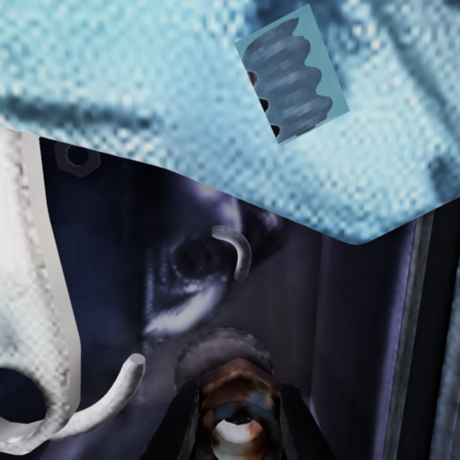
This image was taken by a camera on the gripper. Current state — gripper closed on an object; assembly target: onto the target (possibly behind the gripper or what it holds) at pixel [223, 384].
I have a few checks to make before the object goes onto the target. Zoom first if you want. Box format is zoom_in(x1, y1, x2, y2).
zoom_in(130, 230, 360, 460)
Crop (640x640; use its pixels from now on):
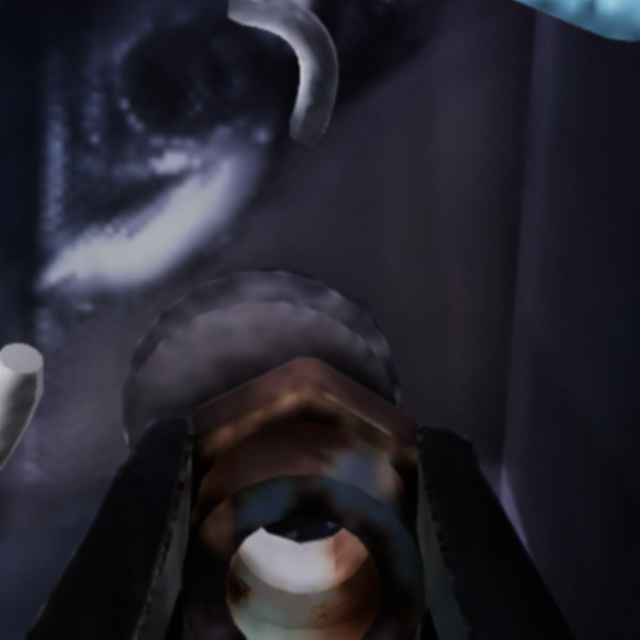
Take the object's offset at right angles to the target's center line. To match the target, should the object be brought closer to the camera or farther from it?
Closer
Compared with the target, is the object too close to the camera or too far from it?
Too far
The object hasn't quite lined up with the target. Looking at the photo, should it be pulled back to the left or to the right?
It should be pulled back to the left.
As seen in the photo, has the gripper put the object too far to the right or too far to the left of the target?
It has put it too far to the right.
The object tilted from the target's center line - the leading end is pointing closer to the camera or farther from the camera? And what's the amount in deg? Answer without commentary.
7 deg farther
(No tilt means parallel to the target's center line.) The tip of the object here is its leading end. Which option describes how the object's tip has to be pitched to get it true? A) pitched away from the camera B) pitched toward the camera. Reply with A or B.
B
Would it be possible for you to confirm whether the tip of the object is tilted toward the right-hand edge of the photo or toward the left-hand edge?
It is tilted toward the right-hand edge.
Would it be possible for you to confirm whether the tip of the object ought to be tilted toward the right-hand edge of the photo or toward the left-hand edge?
It ought to be tilted toward the left-hand edge.
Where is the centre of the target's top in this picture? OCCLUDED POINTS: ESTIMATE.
(261, 428)
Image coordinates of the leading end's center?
(302, 475)
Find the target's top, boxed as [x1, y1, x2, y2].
[124, 306, 395, 542]
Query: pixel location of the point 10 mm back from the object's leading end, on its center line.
(302, 542)
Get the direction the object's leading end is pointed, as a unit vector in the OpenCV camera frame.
[0.03, -0.09, 1.00]
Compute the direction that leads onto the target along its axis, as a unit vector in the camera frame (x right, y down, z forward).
[-0.03, -0.21, 0.98]
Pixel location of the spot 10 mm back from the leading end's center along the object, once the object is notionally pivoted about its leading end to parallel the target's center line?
(308, 553)
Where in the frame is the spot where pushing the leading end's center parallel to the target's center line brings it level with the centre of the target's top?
(301, 456)
